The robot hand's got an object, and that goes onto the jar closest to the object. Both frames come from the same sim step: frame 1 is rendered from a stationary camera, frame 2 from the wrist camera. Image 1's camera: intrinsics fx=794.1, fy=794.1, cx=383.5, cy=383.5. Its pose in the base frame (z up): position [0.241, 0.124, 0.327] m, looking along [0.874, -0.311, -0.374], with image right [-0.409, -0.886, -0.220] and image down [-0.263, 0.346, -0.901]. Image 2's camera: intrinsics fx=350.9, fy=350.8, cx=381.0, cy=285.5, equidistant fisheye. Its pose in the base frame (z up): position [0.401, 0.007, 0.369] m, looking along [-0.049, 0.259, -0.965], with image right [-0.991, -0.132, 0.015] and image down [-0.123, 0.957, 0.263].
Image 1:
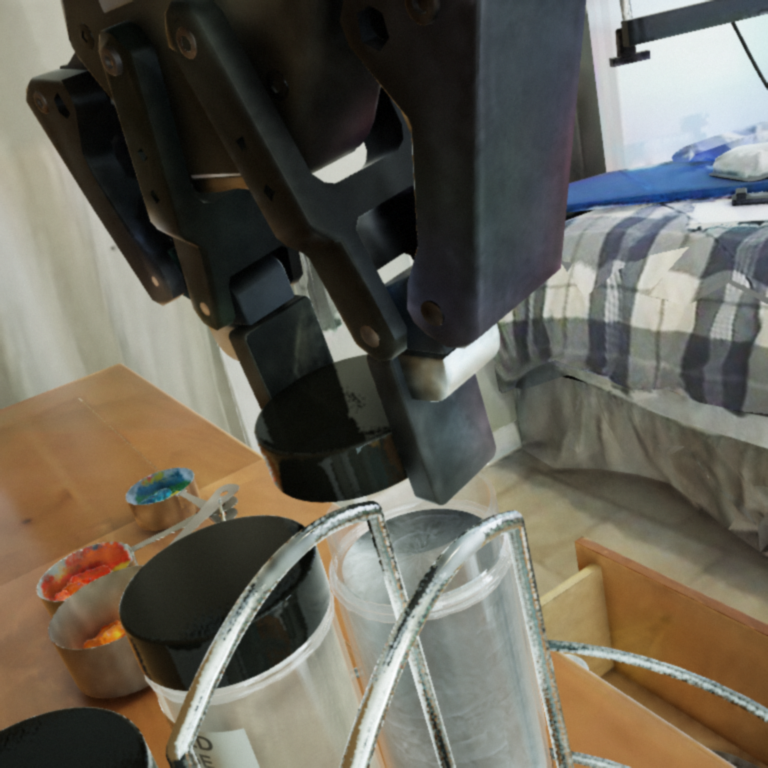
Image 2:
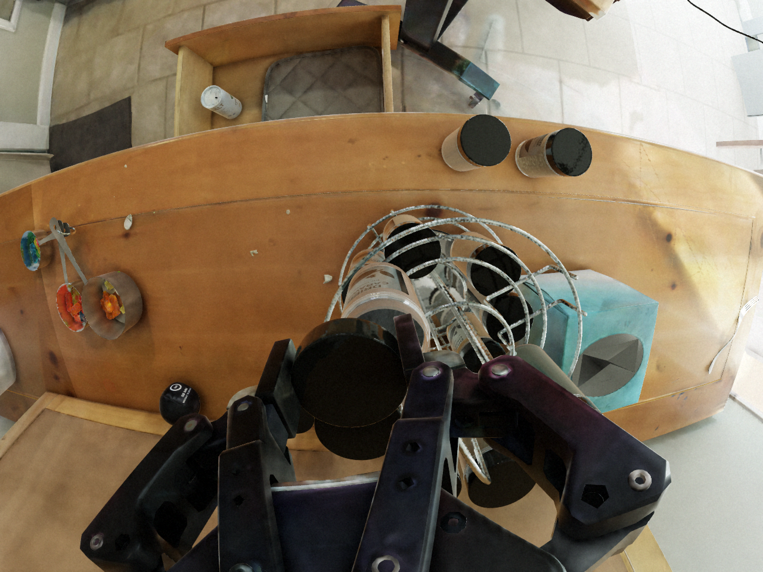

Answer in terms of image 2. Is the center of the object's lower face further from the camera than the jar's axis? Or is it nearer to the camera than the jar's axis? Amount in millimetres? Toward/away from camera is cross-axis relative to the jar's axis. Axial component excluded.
further, 2.1 mm
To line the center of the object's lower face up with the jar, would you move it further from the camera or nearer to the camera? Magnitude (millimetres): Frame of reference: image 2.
nearer, 2.1 mm
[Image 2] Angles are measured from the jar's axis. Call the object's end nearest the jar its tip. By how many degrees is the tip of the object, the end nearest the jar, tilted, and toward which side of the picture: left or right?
3° to the left
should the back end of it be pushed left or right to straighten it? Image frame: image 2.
left
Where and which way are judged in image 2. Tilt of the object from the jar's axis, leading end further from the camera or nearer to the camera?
nearer
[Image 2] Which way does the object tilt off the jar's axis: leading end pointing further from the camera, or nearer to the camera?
nearer
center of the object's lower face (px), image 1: [360, 443]
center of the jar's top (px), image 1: [408, 506]
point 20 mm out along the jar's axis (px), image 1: [389, 429]
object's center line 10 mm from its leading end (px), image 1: [347, 408]
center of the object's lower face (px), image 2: [350, 366]
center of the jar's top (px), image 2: [384, 350]
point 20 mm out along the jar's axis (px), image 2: [385, 373]
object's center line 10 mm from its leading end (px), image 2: [349, 381]
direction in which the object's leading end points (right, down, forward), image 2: [-0.06, -0.36, 0.93]
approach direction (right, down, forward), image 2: [-0.01, -0.26, 0.96]
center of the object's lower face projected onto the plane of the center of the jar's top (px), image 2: [351, 353]
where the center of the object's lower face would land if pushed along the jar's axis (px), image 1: [372, 489]
